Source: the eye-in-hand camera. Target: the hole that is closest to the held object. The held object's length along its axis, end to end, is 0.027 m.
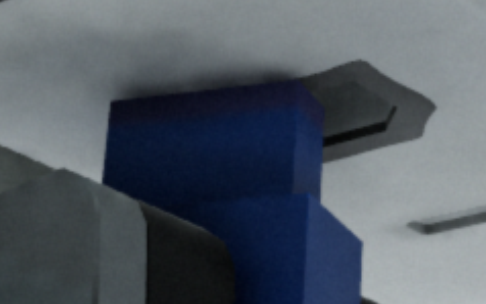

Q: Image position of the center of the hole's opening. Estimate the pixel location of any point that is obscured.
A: (298, 126)
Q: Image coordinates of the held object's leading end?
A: (221, 108)
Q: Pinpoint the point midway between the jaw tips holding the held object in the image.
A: (196, 250)
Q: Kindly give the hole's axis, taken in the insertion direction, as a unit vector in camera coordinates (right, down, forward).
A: [0.03, -0.89, 0.45]
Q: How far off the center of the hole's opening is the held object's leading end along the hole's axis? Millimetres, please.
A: 0.6 mm
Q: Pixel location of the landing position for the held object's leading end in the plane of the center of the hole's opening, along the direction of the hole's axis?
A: (222, 102)
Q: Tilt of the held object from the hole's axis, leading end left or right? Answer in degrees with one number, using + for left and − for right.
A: -1.3
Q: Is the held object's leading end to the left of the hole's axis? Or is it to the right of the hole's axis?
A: left
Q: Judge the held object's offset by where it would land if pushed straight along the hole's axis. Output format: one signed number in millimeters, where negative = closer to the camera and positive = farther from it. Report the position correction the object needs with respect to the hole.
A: 4.3
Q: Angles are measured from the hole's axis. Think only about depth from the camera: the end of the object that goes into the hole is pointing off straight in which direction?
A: Toward the camera
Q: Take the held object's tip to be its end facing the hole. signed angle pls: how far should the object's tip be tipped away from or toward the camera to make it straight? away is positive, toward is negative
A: +1.6°
